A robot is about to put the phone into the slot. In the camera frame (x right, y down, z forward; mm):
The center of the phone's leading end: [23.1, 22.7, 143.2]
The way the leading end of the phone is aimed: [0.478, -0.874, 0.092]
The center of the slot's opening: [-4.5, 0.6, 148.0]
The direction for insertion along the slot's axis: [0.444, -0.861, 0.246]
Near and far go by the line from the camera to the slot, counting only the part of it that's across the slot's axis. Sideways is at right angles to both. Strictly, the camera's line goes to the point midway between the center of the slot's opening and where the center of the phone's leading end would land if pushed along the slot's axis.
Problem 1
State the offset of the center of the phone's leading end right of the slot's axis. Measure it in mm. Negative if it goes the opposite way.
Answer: 34.8
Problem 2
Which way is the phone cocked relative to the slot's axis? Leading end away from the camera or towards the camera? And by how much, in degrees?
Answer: Towards, 9 deg
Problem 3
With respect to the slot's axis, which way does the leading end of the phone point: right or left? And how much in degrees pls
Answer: Right, 2 deg
